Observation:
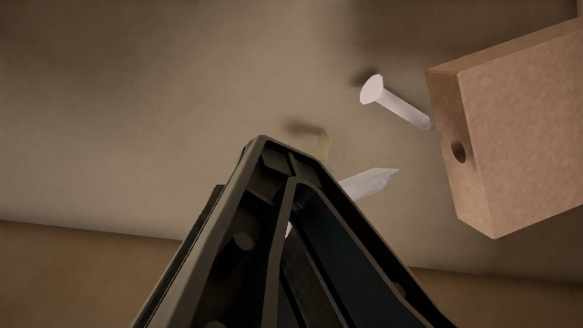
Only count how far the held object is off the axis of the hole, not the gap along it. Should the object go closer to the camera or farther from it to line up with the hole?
Closer
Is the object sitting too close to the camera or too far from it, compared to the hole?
Too far
